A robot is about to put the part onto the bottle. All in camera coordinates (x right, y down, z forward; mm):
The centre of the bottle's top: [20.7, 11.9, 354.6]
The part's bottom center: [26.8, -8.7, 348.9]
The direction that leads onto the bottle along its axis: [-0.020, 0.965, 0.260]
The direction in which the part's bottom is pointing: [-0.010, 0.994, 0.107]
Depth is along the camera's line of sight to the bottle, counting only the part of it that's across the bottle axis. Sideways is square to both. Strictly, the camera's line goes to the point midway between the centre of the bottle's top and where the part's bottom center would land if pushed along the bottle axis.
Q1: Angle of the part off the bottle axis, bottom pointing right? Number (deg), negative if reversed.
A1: 1.2

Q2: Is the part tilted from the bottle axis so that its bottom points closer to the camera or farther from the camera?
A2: Closer

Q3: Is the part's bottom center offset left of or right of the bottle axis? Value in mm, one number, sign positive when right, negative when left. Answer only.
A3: 6
